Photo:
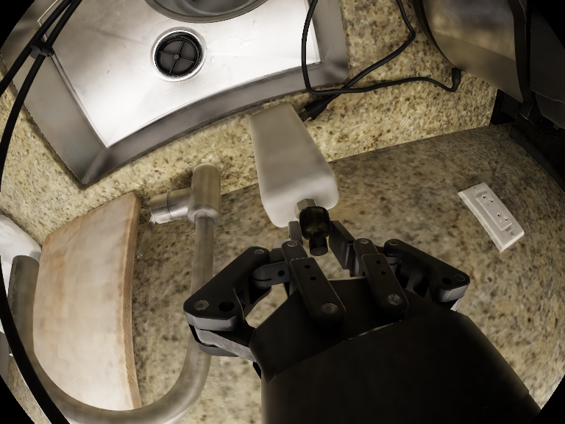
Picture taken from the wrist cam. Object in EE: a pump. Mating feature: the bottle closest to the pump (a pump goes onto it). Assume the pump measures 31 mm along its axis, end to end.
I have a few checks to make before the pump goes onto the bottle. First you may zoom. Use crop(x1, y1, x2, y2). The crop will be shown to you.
crop(250, 170, 350, 270)
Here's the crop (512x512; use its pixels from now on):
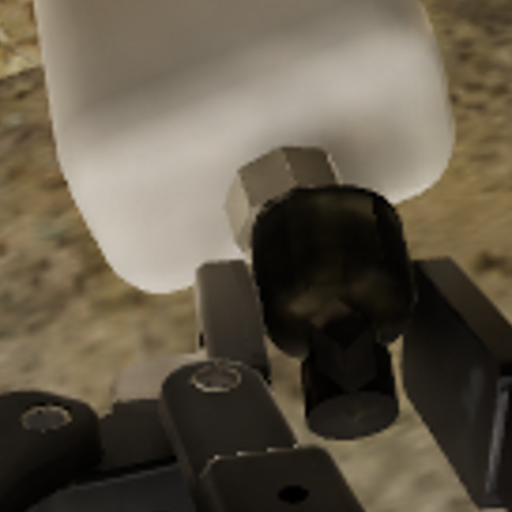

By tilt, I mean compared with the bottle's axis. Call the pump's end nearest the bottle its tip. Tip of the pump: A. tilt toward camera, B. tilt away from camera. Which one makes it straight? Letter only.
B

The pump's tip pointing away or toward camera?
toward

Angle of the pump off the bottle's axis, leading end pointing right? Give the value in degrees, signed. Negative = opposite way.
9

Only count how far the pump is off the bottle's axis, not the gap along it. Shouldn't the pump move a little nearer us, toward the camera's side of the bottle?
No

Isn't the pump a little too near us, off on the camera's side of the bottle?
Yes
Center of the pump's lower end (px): (326, 236)
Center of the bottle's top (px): (297, 229)
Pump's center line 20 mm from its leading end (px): (343, 352)
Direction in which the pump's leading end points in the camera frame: [-0.05, -0.81, 0.58]
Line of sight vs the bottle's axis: 51°

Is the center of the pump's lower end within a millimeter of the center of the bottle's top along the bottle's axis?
No
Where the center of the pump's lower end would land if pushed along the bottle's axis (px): (315, 206)
